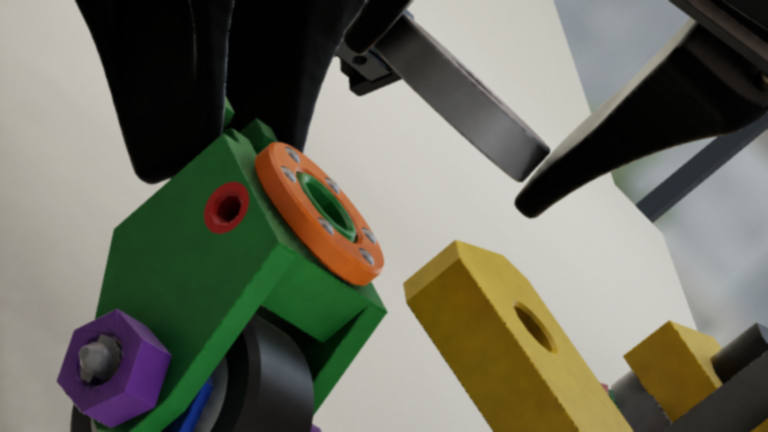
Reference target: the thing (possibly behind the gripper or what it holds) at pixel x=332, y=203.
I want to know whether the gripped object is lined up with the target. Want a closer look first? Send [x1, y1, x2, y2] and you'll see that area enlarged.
[230, 0, 620, 390]
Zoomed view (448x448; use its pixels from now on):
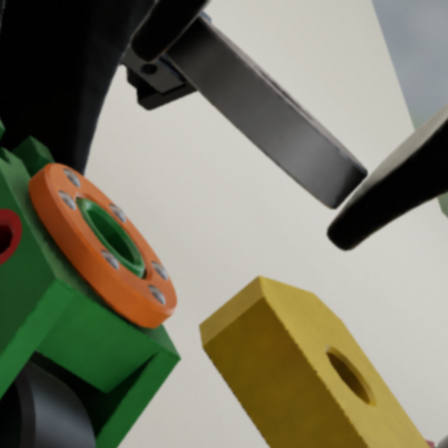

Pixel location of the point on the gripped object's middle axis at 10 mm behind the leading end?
(282, 95)

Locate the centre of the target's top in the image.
(117, 233)

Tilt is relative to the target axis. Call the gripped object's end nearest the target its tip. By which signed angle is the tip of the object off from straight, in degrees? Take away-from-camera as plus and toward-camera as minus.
-8°

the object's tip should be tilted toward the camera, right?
no

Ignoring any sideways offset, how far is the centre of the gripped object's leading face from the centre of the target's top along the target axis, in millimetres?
34.7 mm

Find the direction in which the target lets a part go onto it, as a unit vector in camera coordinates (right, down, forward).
[-0.74, 0.63, 0.22]

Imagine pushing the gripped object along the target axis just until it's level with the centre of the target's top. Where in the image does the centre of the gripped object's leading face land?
(121, 240)

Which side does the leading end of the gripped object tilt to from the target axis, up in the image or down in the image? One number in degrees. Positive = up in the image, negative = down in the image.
-7

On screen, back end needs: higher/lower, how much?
Lower, 7°

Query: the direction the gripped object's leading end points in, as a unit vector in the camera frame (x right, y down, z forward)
[-0.68, 0.73, 0.09]

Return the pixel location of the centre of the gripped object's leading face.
(249, 132)

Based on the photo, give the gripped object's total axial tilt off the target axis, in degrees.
10
